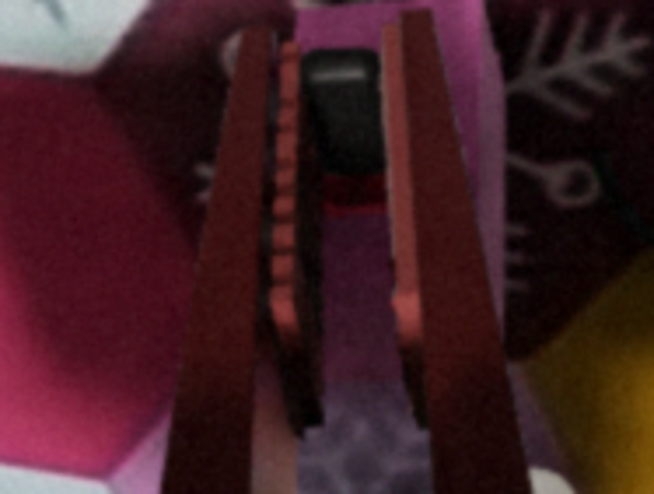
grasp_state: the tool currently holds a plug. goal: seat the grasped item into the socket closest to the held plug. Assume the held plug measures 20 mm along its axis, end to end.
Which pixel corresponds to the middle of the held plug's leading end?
(358, 164)
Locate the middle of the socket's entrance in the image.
(377, 170)
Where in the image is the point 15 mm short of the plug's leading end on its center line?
(343, 82)
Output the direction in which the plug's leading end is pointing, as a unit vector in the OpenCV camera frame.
[0.12, 0.63, 0.77]
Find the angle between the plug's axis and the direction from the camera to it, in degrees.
41 degrees
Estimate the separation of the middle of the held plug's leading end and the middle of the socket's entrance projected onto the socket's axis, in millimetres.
2.2 mm
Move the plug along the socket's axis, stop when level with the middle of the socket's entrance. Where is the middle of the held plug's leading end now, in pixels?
(362, 174)
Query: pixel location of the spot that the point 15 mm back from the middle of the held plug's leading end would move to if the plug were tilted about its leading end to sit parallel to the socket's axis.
(330, 92)
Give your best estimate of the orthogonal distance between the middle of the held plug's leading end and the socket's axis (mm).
2.0 mm
